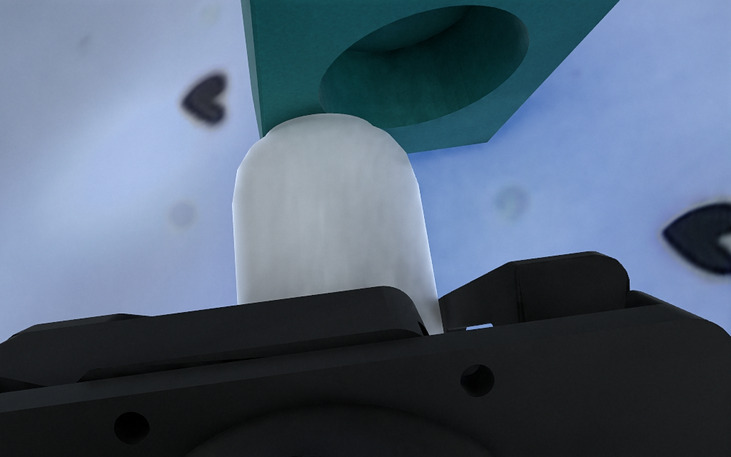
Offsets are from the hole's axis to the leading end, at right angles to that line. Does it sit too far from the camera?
Yes.

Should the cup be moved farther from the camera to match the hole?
No

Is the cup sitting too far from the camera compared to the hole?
Yes

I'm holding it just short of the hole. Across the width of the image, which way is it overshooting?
To the left.

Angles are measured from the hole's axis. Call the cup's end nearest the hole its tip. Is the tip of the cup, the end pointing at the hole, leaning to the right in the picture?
Yes

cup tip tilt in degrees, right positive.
5
